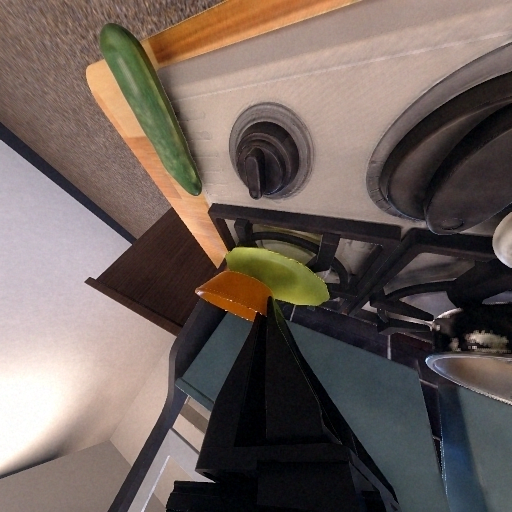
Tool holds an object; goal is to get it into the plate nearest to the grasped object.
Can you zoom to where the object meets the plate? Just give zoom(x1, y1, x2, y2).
zoom(140, 170, 350, 380)
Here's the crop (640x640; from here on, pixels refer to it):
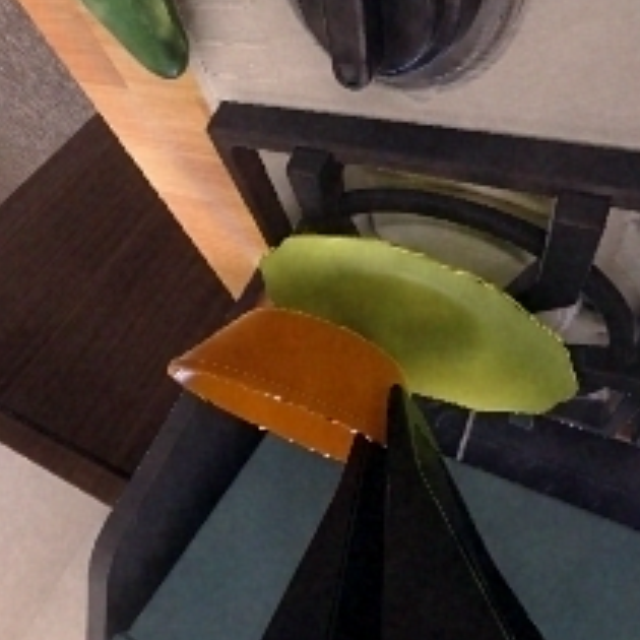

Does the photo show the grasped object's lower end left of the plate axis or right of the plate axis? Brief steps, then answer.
Leading end at [326, 347], plate at [404, 339]
Gap along the axis ≈ 11.0 mm
Pushed straight in, it lands at [340, 318]
Its miss has a component of 66.4 px left
Scale that way ≈ 3.1 px/mm
Offset = 66.4 / 3.1 = 21.4 mm
Answer: Left

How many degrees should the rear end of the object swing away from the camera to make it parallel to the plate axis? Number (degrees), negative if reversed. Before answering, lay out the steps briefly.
If it were straight, the object would be seen about 71° from end-on
It's seen about 74° from end-on
Its rear end leans 74 - 71 = 3° farther from the camera, so its leading end points closer to the camera
Answer: -3

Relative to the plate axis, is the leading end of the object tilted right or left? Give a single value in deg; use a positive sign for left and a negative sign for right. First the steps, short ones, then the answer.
Leading end at [326, 347]
20 mm back along its center line: [302, 407]
If it were straight, that would be at [298, 404]
The difference has a component of 4.1 px right
At about 3.32 px/mm, that's 4.1 / 3.32 = 1.2 mm
Its rear end leans asin(1.2 / 20) = 3° that way, so its leading end points left
Answer: 3

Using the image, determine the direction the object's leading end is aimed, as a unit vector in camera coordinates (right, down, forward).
[0.34, -0.82, 0.45]

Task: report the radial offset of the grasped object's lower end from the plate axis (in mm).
22.3
